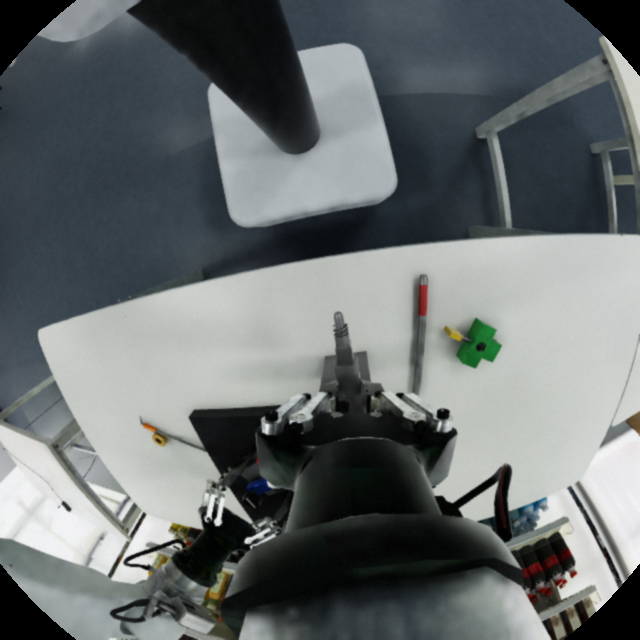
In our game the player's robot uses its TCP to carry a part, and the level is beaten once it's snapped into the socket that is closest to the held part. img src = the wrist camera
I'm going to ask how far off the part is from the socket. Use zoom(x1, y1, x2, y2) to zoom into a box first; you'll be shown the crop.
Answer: zoom(300, 300, 440, 440)
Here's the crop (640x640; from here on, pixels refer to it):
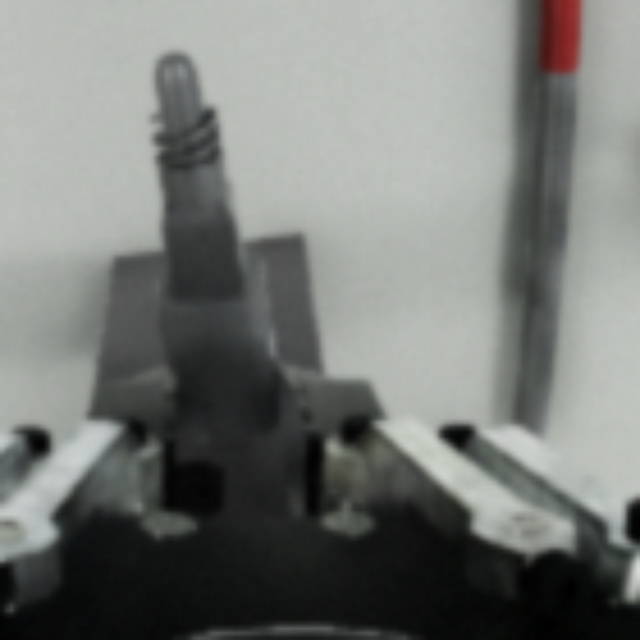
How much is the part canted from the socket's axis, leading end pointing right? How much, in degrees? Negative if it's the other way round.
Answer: 1
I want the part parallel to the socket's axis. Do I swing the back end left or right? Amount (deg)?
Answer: Right, 1°
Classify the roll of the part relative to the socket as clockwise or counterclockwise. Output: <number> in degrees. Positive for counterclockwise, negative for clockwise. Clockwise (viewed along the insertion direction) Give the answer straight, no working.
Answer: -1
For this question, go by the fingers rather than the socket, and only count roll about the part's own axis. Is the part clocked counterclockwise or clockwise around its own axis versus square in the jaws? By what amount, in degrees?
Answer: Clockwise, 1°
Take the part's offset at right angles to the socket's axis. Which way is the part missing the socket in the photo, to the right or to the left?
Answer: It's missing it to the right.
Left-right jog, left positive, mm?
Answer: 13 mm
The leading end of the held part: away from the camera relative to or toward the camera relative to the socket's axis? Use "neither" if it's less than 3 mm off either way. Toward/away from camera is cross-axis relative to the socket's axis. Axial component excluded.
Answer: Away
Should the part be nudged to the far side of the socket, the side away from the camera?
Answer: No
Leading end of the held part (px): [230, 409]
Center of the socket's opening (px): [171, 493]
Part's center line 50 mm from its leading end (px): [191, 167]
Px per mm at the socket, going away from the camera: 3.2
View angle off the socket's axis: 53°
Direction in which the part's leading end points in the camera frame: [0.18, 0.91, 0.38]
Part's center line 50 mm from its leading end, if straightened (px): [193, 157]
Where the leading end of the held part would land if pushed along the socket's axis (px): [238, 463]
